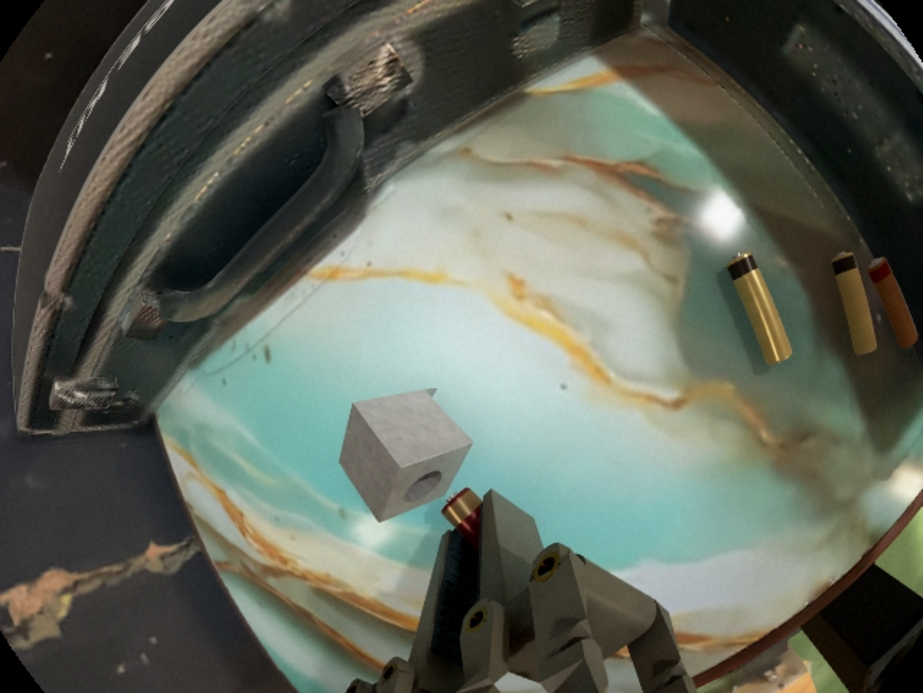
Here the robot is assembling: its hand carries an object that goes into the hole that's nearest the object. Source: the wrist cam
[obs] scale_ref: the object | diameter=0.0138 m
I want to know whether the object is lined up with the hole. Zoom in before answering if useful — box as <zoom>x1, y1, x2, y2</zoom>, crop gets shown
<zoom>380, 400, 530, 550</zoom>
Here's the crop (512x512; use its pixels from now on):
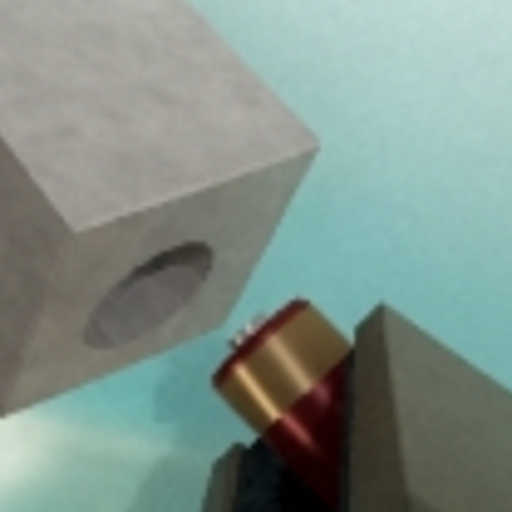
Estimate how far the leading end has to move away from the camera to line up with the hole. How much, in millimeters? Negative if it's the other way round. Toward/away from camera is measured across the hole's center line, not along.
+1
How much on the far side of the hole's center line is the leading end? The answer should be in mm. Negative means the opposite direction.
-1
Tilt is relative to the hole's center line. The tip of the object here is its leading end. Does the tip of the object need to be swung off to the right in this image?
Yes.
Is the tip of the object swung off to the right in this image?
No.
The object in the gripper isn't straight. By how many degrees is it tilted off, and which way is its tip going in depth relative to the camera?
13°, tip toward the camera
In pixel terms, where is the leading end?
(245, 327)
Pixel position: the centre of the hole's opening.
(150, 297)
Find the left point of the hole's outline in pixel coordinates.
(87, 346)
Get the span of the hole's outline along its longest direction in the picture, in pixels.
156 px
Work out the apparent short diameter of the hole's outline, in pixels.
60 px
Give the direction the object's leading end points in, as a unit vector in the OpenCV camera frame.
[-0.69, -0.63, 0.35]
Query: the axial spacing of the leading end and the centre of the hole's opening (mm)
10 mm
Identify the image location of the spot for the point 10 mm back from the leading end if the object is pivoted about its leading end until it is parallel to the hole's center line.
(305, 396)
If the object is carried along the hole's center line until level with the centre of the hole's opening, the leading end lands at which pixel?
(189, 263)
